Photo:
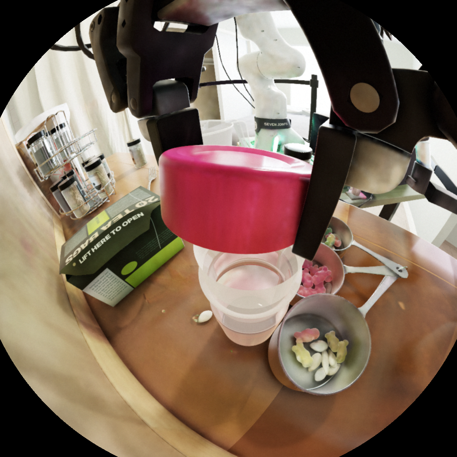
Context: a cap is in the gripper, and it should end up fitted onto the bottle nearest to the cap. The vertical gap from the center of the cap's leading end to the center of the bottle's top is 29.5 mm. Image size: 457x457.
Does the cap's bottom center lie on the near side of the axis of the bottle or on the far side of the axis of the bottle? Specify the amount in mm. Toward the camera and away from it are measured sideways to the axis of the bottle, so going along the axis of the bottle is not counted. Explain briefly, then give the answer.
Bottom at (235, 207), bottle at (250, 262)
Gap along the axis ≈ 29.5 mm
Pushed straight on, it lands at (239, 255)
Its miss has a component of 8.2 px to the far side
Scale that way ≈ 1.71 px/mm
Offset = 8.2 / 1.71 = 4.8 mm
Answer: 4.8 mm to the far side
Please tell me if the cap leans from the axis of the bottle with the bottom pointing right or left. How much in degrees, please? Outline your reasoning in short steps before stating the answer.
Bottom at (235, 207)
20 mm back along its center line: (241, 152)
If it were straight, that would be at (230, 156)
The difference has a component of 10.8 px right
At about 3.19 px/mm, that's 10.8 / 3.19 = 3.4 mm
Its rear end leans asin(3.4 / 20) = 10° that way, so its bottom points left
Answer: 10° left
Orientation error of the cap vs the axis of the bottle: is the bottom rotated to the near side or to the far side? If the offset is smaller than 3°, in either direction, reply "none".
Near side
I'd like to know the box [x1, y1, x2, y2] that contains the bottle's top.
[199, 226, 301, 312]
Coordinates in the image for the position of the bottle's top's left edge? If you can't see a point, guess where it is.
(199, 264)
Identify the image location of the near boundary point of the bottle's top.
(252, 313)
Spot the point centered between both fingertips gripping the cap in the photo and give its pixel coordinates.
(240, 214)
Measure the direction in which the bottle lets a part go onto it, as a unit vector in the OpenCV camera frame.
[0.09, 0.70, 0.70]
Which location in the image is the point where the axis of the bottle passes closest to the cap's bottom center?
(250, 215)
